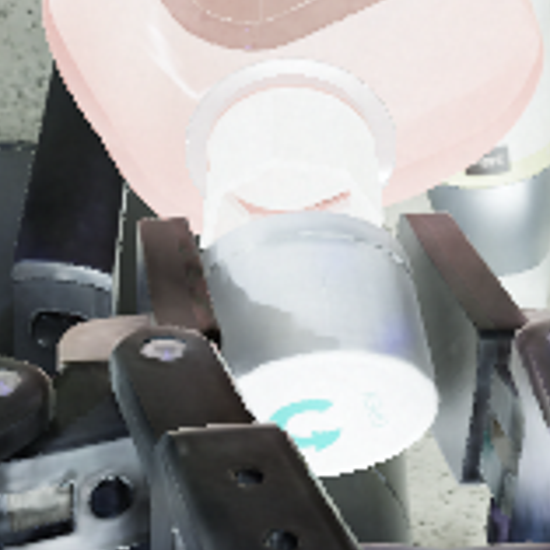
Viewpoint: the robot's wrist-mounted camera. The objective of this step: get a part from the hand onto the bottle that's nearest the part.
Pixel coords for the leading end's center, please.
(295, 282)

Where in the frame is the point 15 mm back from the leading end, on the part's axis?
(311, 369)

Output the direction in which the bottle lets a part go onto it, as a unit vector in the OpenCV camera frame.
[0.16, -0.59, 0.79]

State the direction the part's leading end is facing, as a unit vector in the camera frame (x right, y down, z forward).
[0.00, -0.76, 0.66]

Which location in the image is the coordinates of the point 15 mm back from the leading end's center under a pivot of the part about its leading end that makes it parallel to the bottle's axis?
(297, 352)

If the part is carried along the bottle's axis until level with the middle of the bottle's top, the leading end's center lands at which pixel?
(294, 253)

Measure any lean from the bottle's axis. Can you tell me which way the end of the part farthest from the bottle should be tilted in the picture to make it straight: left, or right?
Left

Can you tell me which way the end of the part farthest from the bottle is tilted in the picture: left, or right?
Right

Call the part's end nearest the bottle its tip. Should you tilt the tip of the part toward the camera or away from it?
away

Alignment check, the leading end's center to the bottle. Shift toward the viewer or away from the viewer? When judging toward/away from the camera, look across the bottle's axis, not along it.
Toward

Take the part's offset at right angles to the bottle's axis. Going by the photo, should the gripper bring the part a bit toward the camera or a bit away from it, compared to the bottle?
A bit toward the camera, 4 mm.
